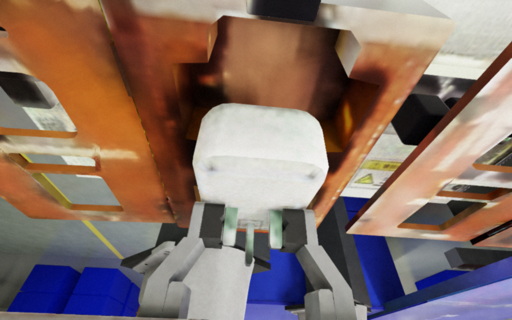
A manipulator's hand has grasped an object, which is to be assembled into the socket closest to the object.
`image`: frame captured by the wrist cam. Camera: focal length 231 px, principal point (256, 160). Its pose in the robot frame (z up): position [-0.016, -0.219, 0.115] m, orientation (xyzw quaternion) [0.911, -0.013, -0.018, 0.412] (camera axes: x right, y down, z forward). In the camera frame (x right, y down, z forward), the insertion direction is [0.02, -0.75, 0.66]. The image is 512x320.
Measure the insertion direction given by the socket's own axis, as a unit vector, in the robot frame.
[0.00, 0.00, -1.00]
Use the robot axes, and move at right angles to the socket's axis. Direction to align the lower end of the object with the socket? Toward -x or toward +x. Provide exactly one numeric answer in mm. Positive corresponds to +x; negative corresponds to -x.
8
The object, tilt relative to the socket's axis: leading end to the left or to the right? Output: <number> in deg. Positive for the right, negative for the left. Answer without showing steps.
1
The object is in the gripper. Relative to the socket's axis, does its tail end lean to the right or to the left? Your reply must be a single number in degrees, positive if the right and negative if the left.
-1
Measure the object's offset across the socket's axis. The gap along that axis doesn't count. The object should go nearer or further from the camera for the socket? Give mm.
Nearer, 23 mm.
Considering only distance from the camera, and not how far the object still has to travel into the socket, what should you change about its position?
Move it closer to the camera
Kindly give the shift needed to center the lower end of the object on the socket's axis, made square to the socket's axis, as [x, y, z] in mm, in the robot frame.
[8.2, 23.1, 0.0]
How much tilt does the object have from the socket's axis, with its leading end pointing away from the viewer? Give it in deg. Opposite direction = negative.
-6
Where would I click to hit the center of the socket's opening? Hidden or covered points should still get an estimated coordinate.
(271, 115)
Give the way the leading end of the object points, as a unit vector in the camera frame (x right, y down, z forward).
[0.03, -0.82, 0.57]
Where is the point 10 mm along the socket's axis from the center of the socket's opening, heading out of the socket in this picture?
(271, 128)
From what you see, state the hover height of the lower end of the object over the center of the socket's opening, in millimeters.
6 mm
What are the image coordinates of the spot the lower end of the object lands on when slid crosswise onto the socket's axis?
(271, 123)
